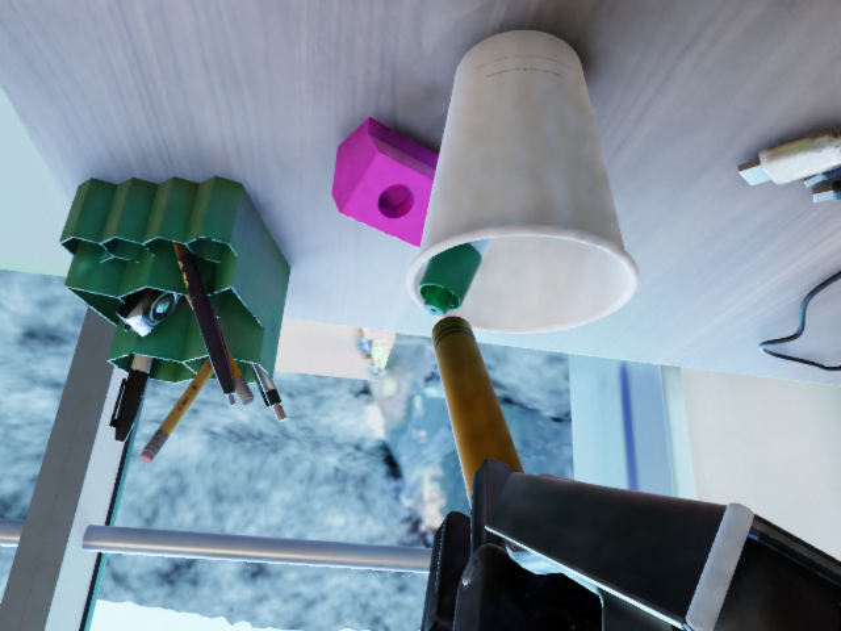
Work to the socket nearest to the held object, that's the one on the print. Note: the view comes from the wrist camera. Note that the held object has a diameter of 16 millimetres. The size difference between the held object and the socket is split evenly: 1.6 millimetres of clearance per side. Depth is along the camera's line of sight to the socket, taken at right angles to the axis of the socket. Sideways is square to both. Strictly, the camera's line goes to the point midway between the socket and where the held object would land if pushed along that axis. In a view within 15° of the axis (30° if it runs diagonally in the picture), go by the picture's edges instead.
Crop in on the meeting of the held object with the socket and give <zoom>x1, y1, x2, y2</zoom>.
<zoom>270, 90, 670, 490</zoom>
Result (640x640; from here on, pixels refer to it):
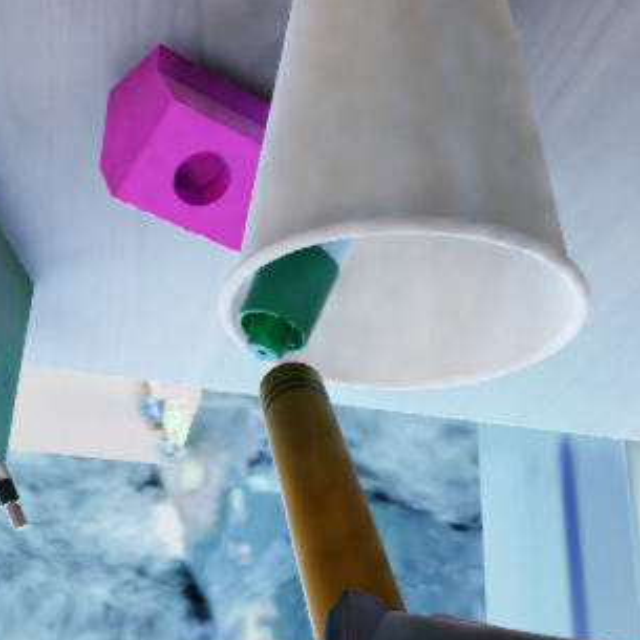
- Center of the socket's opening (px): (202, 179)
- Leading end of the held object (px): (291, 389)
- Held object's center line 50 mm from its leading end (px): (325, 507)
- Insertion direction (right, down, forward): [-0.30, -0.60, 0.74]
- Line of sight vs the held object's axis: 29 degrees
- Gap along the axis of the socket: 101.8 mm
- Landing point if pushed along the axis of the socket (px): (182, 188)
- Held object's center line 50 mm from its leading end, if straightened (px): (373, 542)
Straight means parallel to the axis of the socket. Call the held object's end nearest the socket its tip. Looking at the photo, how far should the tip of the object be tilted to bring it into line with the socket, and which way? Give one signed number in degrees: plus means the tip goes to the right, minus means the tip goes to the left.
-5°
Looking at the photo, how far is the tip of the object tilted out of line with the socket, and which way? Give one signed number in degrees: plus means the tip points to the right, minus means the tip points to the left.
5°
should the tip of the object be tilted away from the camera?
no
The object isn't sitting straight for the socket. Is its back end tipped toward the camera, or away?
Toward
